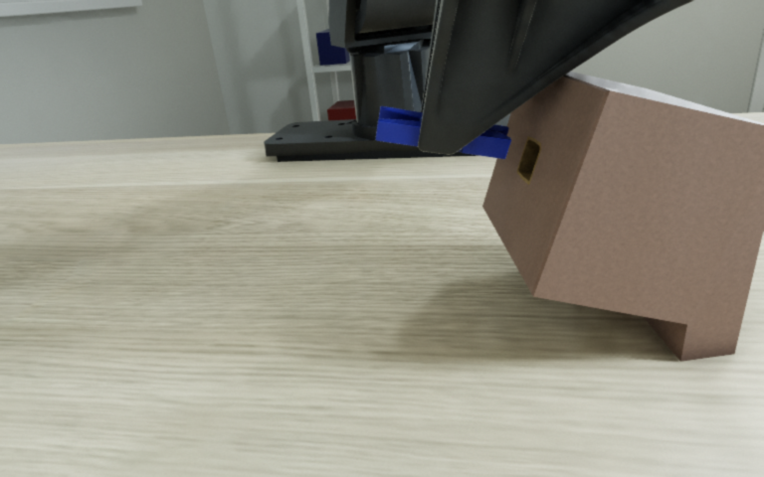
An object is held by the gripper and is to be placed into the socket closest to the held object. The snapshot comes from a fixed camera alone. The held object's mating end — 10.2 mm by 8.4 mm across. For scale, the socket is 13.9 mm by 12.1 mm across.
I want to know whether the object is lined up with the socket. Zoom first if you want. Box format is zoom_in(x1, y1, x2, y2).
zoom_in(430, 70, 550, 190)
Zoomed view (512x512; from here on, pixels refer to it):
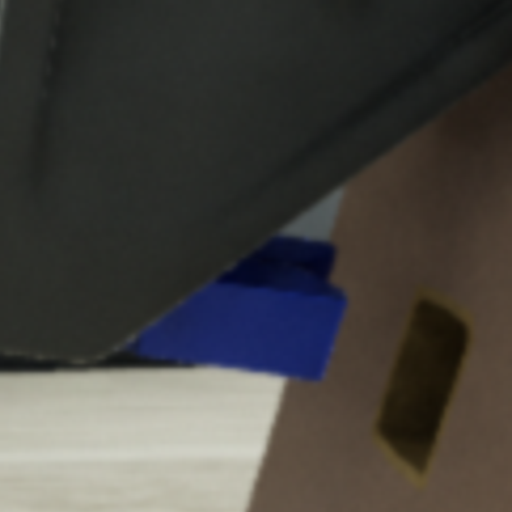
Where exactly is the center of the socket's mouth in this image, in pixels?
(421, 382)
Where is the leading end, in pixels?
(330, 313)
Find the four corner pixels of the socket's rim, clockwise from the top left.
(421, 288), (472, 330), (421, 481), (375, 430)
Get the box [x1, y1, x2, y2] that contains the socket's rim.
[375, 288, 472, 481]
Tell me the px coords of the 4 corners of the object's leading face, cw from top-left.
(338, 242), (349, 301), (322, 384), (313, 324)
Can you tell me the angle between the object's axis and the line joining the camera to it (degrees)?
78 degrees
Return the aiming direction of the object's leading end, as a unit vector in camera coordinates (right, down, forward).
[0.99, 0.15, 0.01]
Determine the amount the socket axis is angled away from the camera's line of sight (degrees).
71 degrees
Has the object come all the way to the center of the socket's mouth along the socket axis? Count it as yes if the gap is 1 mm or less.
no
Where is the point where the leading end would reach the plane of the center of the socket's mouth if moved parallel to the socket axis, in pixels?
(412, 330)
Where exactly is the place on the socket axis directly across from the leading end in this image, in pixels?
(338, 365)
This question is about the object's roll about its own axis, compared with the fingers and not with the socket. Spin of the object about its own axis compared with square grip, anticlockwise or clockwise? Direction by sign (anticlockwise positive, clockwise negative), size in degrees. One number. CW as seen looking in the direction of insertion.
-15
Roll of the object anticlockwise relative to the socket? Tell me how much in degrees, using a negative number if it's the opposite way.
-18
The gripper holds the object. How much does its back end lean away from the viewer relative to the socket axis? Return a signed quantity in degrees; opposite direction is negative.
+5
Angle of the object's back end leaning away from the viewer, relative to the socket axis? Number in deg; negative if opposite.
+5
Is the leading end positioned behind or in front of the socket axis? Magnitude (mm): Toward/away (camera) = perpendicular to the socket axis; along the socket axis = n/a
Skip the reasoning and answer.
behind, 5.3 mm
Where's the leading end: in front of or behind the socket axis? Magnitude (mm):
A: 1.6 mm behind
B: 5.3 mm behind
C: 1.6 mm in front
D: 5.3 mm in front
B
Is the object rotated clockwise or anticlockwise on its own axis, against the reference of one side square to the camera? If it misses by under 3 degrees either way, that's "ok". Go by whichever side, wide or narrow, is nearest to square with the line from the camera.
clockwise
